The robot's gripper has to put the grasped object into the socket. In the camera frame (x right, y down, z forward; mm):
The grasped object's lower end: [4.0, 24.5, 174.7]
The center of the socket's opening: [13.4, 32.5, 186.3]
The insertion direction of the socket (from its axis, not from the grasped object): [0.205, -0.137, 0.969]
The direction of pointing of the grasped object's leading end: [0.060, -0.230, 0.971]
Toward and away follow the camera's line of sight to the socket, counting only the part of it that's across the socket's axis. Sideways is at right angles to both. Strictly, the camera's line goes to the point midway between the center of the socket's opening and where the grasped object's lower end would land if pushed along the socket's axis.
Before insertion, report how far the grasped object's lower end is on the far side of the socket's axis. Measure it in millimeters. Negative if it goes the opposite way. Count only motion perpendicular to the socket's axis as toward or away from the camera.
-5

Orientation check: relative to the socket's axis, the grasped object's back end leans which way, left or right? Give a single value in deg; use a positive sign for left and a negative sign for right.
-10

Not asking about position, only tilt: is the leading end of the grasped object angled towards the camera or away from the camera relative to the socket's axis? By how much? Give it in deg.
Towards, 1°

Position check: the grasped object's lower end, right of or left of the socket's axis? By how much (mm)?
Left, 11 mm
